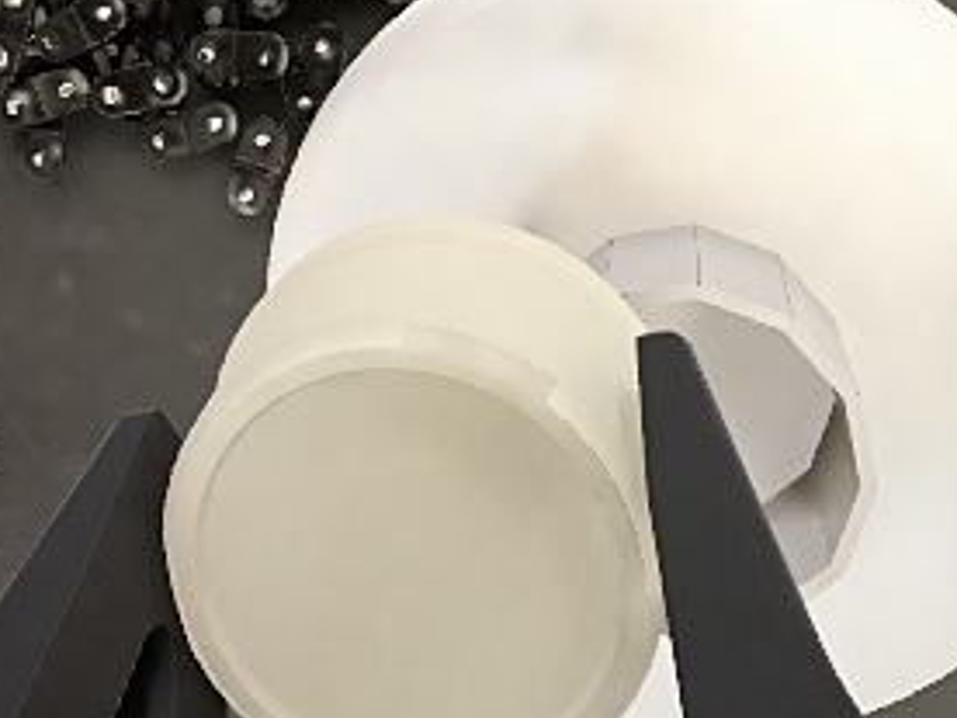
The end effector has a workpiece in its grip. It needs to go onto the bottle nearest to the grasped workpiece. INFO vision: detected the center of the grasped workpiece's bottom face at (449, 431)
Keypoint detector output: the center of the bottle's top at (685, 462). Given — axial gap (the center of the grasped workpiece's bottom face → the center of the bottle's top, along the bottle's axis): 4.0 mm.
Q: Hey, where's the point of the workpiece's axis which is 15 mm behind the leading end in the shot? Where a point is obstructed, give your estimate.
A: (424, 510)
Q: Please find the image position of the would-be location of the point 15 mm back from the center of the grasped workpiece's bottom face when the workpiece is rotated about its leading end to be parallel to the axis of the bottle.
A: (422, 503)
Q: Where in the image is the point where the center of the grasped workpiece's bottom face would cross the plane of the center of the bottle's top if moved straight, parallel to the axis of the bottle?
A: (456, 414)
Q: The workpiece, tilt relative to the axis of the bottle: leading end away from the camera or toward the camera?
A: Toward
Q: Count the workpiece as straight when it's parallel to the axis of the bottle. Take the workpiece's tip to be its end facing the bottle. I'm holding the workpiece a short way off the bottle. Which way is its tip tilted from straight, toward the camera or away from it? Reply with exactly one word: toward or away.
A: toward
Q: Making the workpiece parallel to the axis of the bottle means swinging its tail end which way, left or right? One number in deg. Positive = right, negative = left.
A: -1
